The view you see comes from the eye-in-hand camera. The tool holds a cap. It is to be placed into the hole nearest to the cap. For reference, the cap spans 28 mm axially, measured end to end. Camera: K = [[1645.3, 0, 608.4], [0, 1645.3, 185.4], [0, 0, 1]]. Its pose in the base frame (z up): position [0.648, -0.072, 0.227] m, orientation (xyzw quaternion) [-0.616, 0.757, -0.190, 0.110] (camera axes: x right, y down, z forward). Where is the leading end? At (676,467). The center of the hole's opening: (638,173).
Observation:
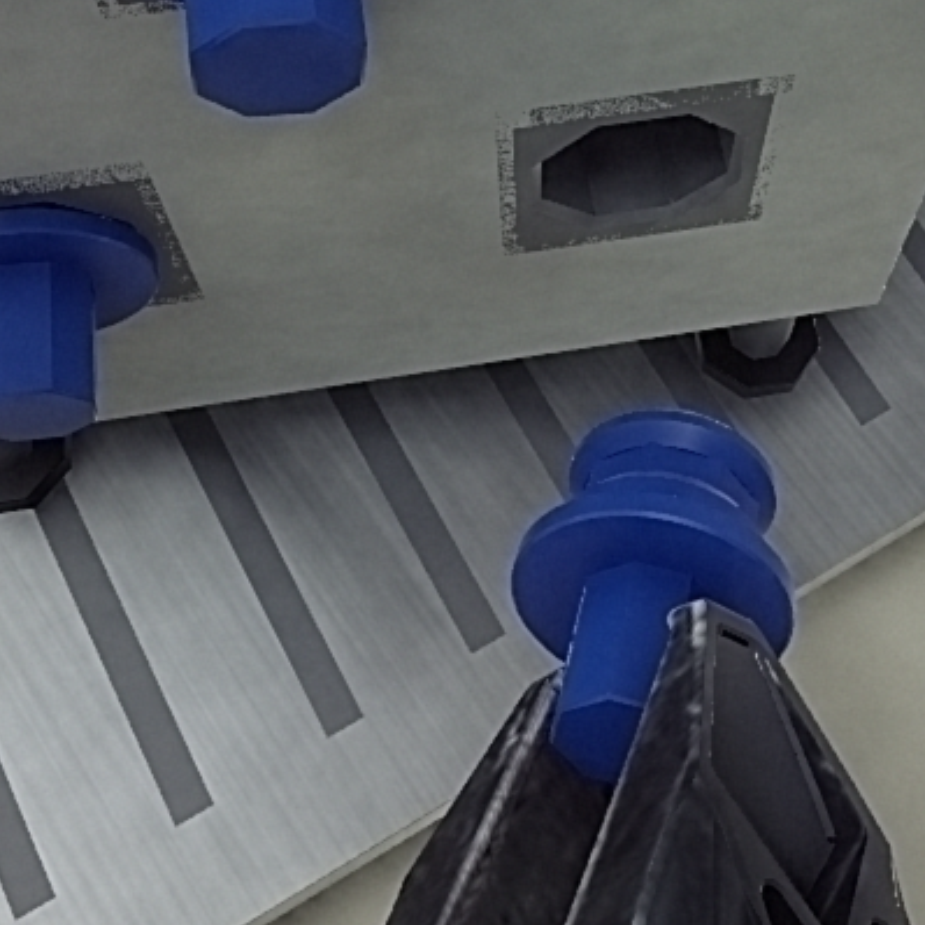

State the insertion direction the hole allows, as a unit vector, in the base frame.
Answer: [1.00, -0.05, -0.06]
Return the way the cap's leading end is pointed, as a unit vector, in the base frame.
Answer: [0.81, -0.39, -0.43]
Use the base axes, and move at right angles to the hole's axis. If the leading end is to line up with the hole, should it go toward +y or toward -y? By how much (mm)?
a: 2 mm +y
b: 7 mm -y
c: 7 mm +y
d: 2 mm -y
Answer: d
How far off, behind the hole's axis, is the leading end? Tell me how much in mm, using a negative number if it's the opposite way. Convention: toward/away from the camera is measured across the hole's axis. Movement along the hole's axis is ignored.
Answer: -1
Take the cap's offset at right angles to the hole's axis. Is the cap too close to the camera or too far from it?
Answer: Too close
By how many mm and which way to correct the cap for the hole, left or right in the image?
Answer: 2 mm right
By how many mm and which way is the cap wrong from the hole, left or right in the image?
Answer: 2 mm left
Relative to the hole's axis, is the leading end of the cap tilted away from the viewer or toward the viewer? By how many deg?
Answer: 26.8° away
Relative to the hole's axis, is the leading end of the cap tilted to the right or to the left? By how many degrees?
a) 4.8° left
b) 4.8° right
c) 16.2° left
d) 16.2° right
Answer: d
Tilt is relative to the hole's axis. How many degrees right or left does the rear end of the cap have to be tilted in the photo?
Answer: 16.2° right.
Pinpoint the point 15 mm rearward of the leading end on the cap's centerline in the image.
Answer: (650,605)
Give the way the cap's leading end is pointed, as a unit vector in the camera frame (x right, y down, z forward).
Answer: [0.17, -0.61, 0.78]
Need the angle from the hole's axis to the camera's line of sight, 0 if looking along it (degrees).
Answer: 62.2
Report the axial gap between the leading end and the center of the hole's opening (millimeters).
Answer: 30
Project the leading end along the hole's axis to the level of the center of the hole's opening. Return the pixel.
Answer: (617,174)
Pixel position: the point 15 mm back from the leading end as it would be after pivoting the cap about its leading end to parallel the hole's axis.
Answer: (711,638)
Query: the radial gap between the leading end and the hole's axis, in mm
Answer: 2
